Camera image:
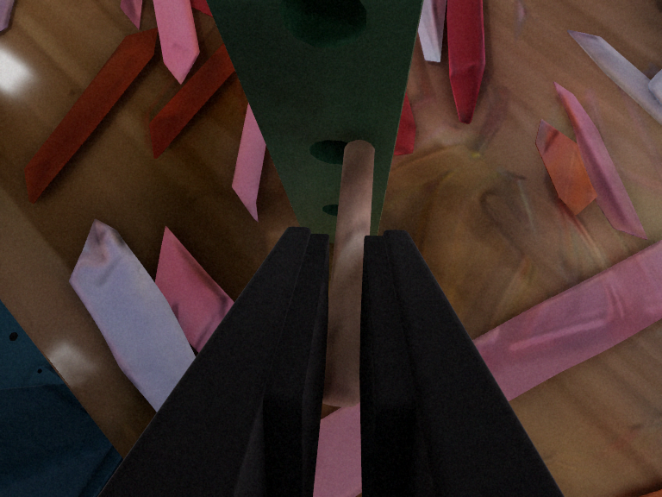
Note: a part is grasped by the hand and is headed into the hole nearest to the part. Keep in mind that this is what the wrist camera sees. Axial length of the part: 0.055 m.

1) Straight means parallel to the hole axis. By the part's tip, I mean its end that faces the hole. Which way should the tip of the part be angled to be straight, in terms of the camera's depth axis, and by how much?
Toward the camera, 15°
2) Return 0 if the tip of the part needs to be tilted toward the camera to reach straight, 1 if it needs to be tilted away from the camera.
0
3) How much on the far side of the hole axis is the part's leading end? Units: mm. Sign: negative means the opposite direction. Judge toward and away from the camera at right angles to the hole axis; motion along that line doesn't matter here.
-8.3
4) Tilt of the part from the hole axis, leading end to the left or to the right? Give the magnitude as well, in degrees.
0 deg
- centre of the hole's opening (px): (335, 152)
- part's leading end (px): (359, 148)
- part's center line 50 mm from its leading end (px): (341, 373)
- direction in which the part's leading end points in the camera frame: [0.09, -0.87, 0.49]
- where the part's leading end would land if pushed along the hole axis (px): (360, 138)
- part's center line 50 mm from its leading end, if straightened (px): (337, 379)
